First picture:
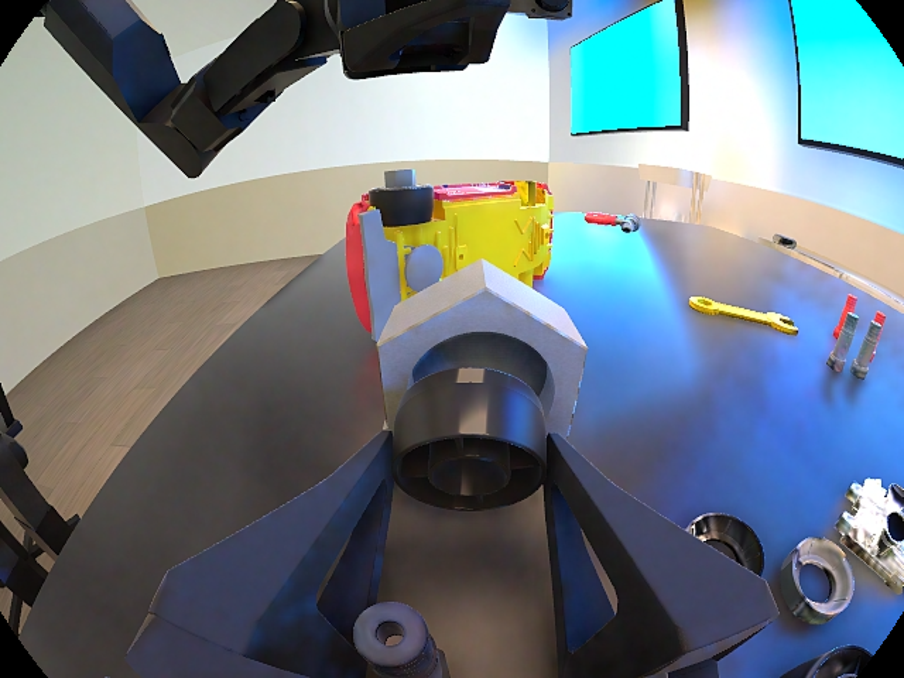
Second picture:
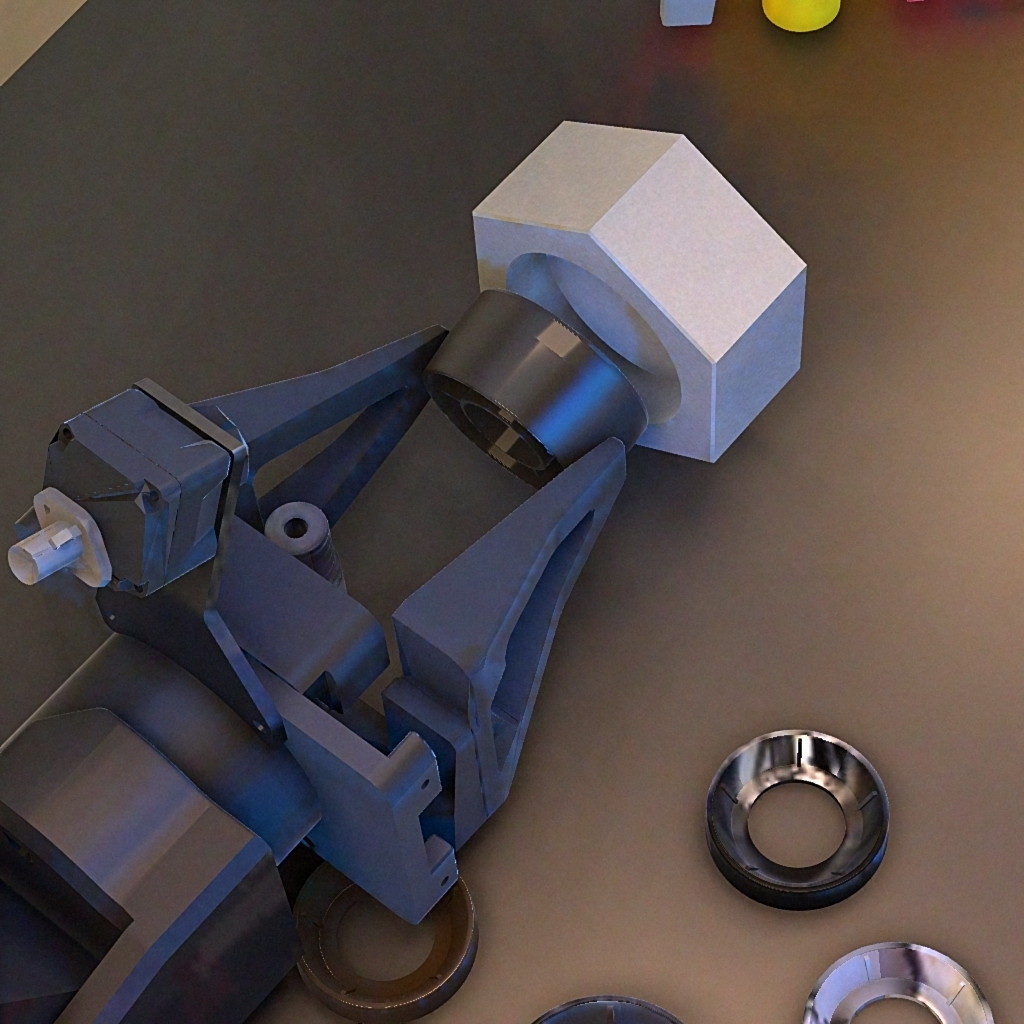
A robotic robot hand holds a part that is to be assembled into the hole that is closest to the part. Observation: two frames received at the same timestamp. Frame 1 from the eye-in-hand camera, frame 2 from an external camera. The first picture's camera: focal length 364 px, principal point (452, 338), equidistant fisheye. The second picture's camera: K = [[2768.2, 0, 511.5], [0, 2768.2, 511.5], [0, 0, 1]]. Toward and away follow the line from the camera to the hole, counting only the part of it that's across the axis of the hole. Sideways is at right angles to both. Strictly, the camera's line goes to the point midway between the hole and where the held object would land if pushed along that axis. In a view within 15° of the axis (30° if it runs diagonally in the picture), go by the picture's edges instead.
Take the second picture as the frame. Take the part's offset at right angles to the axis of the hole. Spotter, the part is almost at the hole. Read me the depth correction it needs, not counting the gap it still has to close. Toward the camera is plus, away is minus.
+5.4 mm

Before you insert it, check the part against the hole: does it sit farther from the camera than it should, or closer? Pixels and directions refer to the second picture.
Farther

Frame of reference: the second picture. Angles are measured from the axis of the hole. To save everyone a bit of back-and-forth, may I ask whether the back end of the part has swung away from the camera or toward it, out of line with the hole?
Away

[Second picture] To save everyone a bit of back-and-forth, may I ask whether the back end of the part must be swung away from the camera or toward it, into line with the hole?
Toward

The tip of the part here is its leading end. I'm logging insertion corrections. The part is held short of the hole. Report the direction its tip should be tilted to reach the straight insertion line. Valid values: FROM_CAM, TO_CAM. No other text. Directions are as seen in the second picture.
FROM_CAM

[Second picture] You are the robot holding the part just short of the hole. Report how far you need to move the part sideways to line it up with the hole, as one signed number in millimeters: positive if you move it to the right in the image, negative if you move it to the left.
+1.4 mm
